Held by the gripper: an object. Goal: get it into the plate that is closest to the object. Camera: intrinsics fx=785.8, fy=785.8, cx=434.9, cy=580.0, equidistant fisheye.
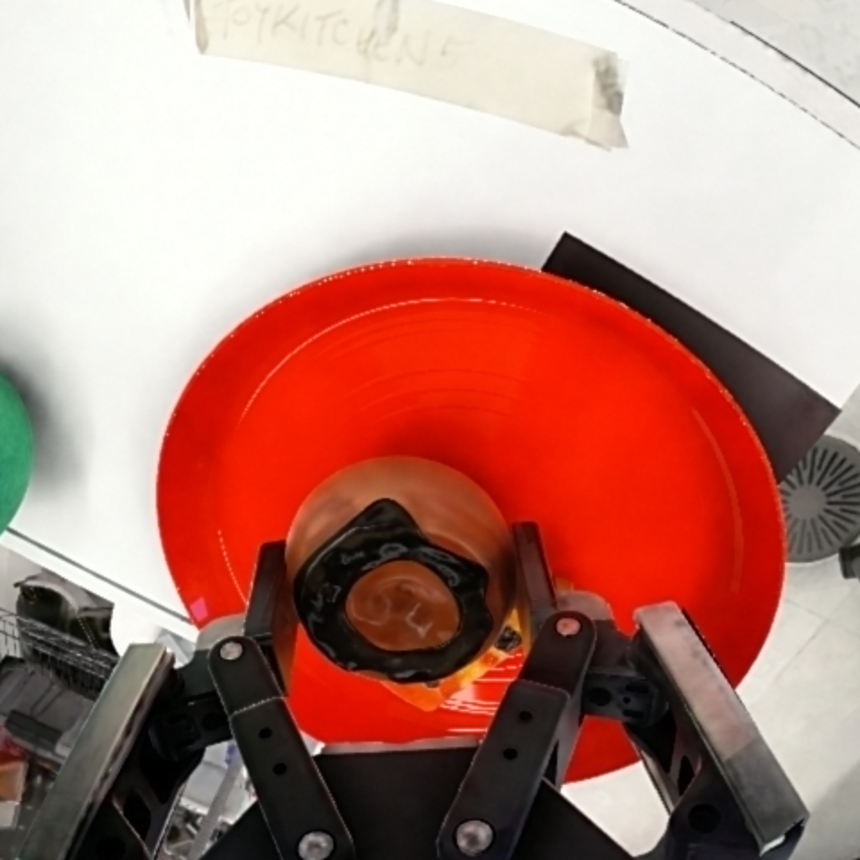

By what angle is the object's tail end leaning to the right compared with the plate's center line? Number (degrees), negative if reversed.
13
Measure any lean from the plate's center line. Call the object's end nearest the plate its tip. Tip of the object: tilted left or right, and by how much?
Left by 13°
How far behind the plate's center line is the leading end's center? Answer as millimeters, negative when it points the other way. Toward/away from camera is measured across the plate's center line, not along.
-10.0
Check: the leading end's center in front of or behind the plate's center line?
in front
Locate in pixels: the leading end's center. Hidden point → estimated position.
(402, 549)
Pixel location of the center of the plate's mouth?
(451, 580)
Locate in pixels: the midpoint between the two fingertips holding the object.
(402, 549)
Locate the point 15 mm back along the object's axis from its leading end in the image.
(402, 585)
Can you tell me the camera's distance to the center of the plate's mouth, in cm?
22.0 cm
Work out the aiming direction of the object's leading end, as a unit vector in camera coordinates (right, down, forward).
[-0.04, -0.64, 0.77]
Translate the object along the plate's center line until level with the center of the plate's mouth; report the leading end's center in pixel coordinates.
(407, 536)
